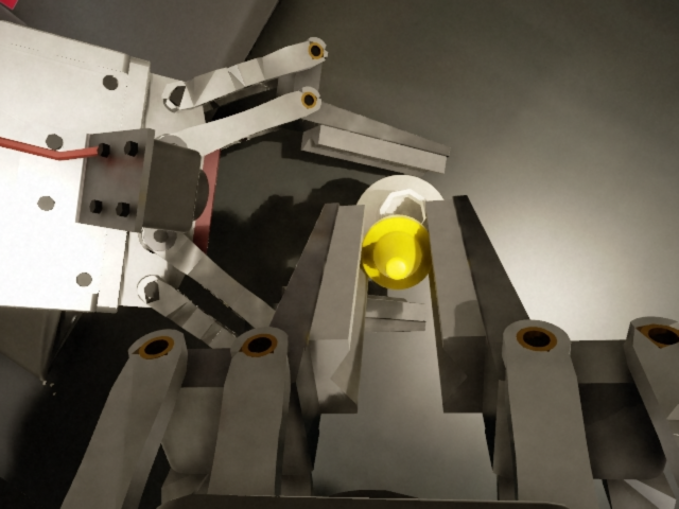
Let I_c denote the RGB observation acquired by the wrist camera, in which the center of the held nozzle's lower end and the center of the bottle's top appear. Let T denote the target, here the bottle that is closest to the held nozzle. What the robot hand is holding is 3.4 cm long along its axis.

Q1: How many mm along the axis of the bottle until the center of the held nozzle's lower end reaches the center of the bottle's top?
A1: Can't tell exactly when looking along the axis: probably 0 to 17 mm. A look from the side would help.
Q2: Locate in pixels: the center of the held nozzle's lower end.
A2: [397, 248]
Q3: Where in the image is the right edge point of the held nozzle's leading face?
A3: [432, 248]
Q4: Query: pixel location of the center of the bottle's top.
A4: [405, 214]
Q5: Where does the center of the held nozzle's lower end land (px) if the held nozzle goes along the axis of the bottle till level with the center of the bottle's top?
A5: [397, 248]
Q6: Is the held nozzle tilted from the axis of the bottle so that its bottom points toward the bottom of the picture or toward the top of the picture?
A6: up
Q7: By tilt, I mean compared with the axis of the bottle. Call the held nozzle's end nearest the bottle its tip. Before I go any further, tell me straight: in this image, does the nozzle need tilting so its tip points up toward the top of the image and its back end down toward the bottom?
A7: No
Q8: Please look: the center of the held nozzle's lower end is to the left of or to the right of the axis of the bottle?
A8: left
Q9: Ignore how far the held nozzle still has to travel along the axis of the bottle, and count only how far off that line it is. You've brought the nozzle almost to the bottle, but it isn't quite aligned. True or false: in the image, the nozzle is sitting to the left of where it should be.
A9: True
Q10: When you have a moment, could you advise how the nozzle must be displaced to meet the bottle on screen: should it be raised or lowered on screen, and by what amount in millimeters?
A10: Raised, 10 mm
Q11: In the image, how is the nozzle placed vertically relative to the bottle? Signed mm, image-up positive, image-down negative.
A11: -10 mm
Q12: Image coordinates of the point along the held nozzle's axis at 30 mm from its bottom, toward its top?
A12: [397, 265]
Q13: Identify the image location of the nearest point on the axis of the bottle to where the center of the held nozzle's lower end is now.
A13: [405, 212]
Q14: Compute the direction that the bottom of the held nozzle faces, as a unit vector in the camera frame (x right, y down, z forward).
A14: [0.12, -0.15, 0.98]
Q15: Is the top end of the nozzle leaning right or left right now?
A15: Left
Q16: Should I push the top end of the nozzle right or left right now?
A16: Right
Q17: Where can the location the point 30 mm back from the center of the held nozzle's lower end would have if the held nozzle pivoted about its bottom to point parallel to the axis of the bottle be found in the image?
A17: [401, 247]
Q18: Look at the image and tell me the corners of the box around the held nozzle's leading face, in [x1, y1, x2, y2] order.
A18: [363, 214, 432, 281]
